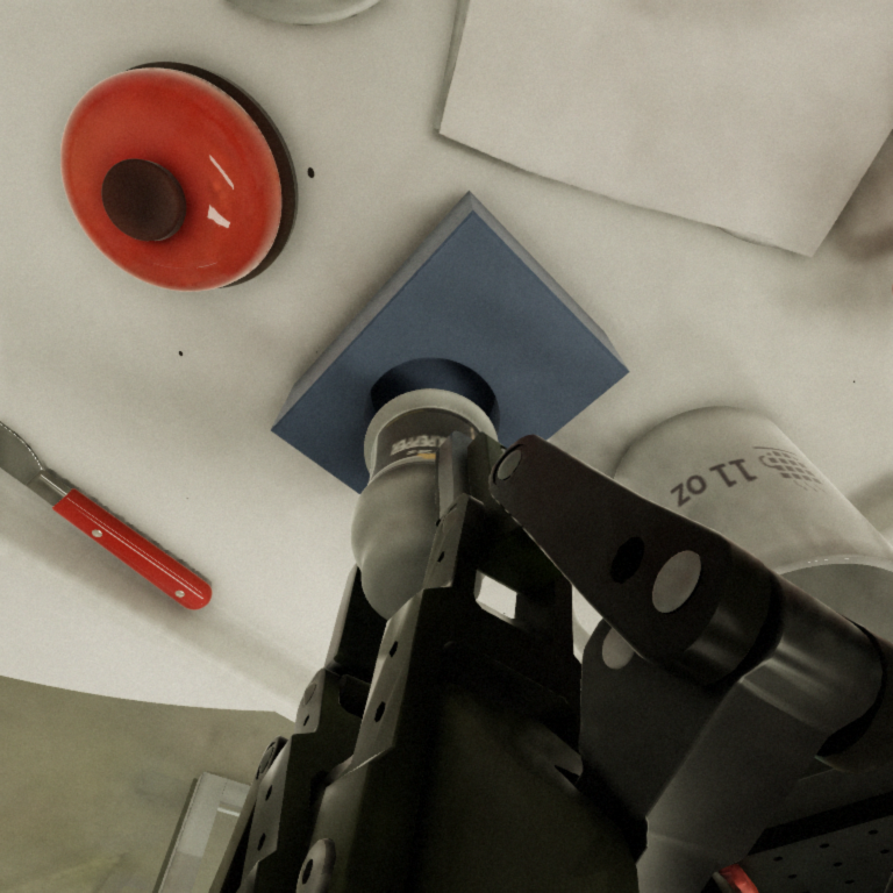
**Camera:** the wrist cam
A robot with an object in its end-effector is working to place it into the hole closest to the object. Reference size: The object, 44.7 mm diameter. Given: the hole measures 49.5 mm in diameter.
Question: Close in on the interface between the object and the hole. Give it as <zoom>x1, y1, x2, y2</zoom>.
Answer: <zoom>250, 280, 710, 740</zoom>
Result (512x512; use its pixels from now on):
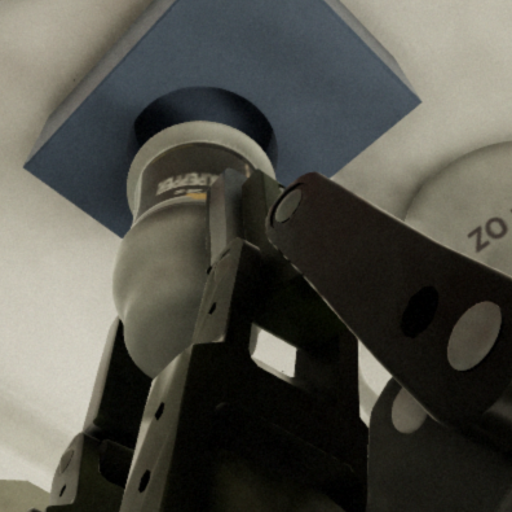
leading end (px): (201,189)
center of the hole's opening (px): (202,156)
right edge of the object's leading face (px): (276,193)
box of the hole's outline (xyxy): [126, 86, 278, 219]
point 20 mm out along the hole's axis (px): (200,189)
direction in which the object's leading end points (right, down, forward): [0.01, -0.45, 0.89]
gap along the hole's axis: 20 mm
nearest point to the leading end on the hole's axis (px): (200,189)
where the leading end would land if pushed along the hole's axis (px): (203,157)
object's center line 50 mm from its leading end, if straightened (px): (197,302)

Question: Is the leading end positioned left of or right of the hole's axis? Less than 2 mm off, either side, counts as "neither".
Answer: neither

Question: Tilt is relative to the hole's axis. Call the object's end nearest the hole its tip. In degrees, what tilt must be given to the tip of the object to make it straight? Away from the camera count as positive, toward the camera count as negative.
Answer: -5°

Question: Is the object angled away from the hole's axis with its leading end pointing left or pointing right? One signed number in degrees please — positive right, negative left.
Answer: +1

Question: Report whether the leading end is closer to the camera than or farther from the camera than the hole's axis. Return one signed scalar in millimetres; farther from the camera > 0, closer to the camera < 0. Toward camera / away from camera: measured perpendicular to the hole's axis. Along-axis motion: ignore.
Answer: 0
